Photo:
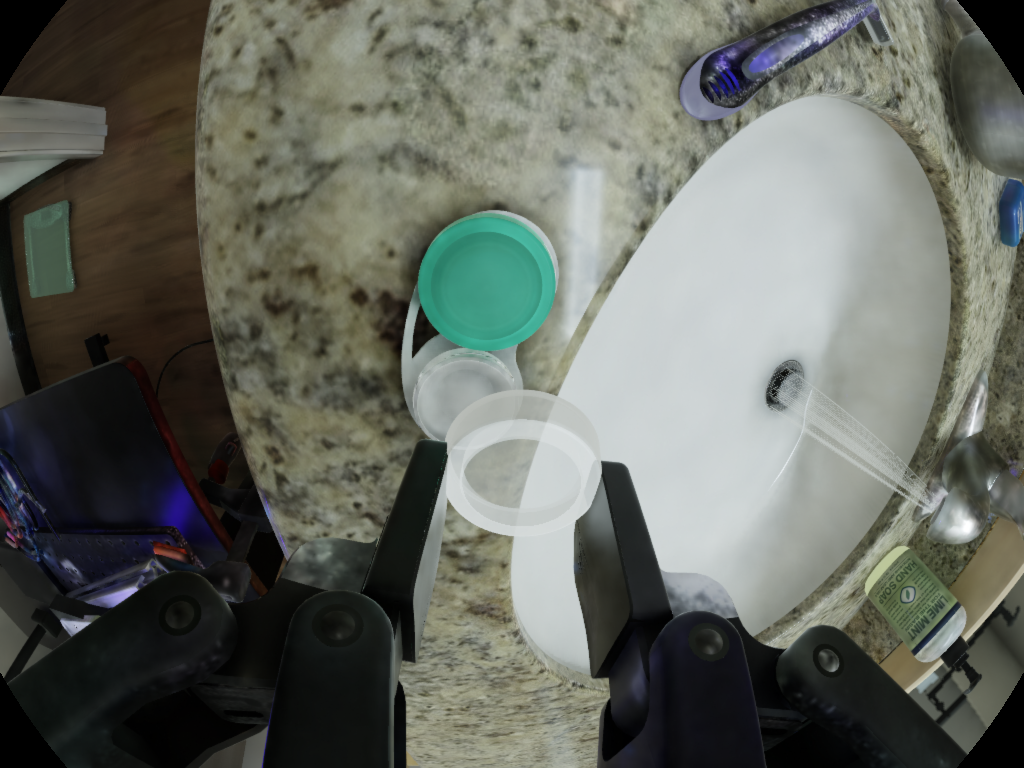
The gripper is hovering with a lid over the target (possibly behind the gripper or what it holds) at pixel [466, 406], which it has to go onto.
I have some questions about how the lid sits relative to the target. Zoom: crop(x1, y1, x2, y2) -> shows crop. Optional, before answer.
crop(390, 280, 670, 560)
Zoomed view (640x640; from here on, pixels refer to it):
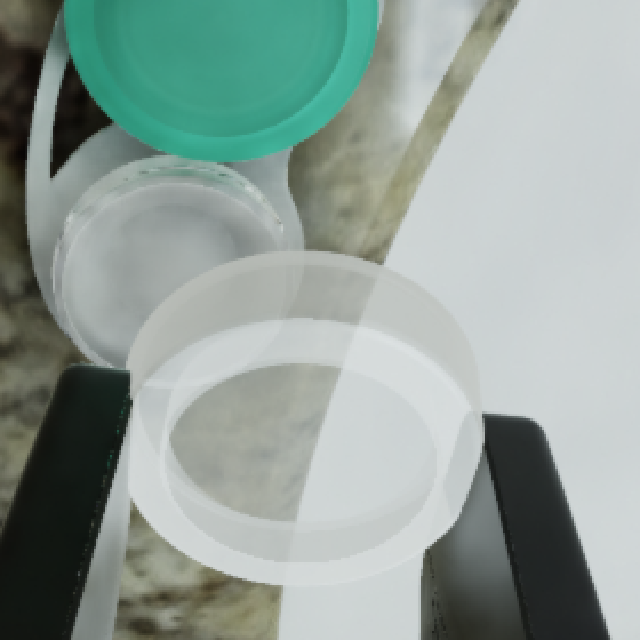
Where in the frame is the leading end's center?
(301, 405)
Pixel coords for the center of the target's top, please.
(174, 288)
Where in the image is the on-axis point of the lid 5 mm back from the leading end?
(301, 442)
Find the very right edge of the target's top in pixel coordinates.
(294, 265)
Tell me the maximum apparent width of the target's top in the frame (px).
243 px
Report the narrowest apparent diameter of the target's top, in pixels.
215 px
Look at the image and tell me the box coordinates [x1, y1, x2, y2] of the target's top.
[53, 174, 295, 389]
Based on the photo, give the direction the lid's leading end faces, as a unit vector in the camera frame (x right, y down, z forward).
[0.03, -0.47, 0.88]
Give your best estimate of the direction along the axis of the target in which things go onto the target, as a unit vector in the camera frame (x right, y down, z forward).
[-0.15, -0.41, 0.90]
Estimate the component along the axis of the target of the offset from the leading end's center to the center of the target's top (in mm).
24.5 mm
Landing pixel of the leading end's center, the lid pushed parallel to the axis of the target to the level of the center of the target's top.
(264, 280)
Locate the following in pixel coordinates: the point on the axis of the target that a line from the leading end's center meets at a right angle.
(187, 417)
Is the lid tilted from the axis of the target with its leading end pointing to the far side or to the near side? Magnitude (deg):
near side, 2 deg
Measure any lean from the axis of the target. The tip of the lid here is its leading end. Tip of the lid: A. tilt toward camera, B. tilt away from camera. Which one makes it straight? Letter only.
B
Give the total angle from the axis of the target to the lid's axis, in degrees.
10 deg
